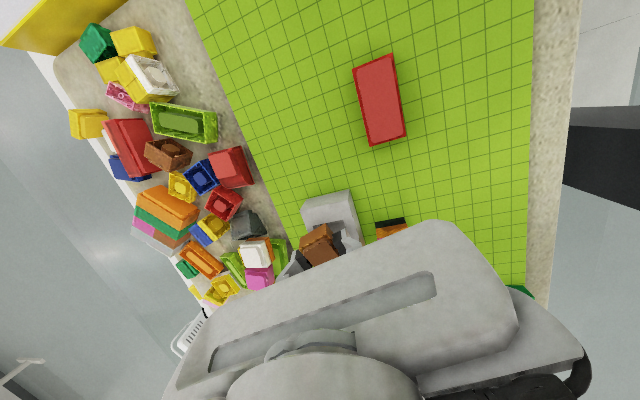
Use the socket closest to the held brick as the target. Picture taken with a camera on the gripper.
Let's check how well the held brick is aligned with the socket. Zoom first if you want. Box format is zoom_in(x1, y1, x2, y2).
zoom_in(280, 160, 400, 280)
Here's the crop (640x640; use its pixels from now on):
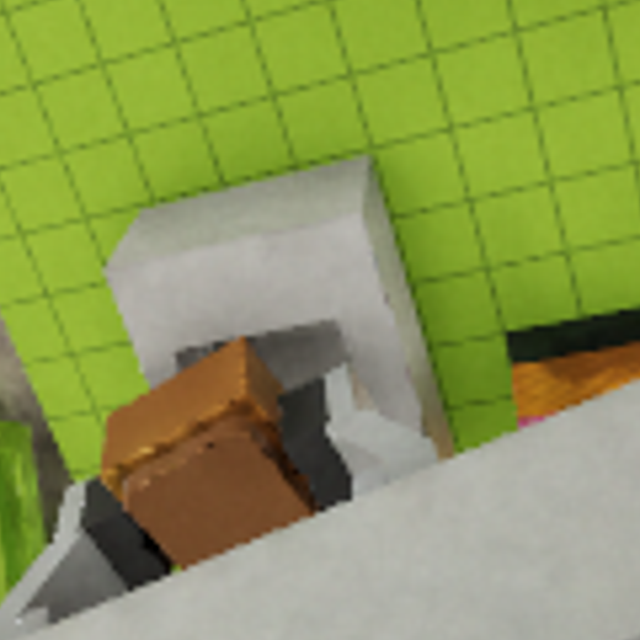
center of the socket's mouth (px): [278, 407]
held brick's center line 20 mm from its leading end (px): [222, 499]
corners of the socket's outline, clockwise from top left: [172, 350], [336, 317], [383, 463], [224, 488]
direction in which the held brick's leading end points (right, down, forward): [-0.01, -0.41, 0.91]
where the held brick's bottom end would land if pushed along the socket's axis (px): [226, 412]
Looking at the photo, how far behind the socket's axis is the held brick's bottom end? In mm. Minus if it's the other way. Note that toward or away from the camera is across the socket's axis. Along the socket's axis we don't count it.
4.4
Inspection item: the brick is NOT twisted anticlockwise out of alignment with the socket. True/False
False
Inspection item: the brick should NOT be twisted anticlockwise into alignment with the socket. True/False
True
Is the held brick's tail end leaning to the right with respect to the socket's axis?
yes
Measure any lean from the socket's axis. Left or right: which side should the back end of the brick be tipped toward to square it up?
Left
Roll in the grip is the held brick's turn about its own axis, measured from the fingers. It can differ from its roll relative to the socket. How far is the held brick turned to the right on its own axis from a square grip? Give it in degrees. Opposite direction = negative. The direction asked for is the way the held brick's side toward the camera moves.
-5.7
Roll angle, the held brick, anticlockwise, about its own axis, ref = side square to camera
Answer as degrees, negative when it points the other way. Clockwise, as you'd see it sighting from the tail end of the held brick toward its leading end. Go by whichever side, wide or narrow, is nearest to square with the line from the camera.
32.7
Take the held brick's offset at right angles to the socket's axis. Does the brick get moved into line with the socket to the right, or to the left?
right
